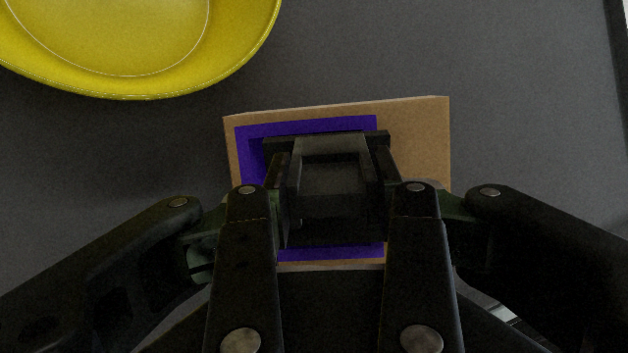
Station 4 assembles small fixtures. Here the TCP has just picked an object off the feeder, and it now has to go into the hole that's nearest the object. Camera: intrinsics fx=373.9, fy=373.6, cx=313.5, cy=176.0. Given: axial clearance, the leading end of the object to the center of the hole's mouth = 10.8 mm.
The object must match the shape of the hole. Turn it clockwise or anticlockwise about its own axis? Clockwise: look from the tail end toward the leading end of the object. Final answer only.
Anticlockwise
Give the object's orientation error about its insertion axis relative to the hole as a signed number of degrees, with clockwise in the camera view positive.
1.8°
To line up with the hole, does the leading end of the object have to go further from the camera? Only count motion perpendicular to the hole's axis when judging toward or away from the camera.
Yes
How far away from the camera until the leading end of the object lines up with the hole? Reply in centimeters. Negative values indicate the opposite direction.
+0.71
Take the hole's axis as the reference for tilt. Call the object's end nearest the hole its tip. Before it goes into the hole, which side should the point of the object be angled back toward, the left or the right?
It should be angled back toward the right.
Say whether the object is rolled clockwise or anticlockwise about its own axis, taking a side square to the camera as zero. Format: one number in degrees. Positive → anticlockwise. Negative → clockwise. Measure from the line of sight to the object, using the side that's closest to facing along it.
+1.6
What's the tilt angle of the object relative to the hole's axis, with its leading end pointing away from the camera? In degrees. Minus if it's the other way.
-10.1
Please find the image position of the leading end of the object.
(329, 191)
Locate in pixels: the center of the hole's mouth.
(310, 192)
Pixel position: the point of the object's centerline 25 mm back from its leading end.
(329, 216)
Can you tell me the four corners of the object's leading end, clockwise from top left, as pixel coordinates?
(263, 137), (387, 129), (386, 239), (278, 244)
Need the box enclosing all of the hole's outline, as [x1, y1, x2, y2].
[247, 128, 371, 250]
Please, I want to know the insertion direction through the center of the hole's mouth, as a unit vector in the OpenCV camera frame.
[0.10, -0.22, 0.97]
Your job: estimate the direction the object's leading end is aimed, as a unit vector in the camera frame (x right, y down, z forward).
[0.02, -0.42, 0.91]
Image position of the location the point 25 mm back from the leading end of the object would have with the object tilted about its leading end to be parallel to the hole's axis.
(325, 205)
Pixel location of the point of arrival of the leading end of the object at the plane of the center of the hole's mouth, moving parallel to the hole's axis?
(330, 185)
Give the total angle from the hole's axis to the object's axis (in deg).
12.7
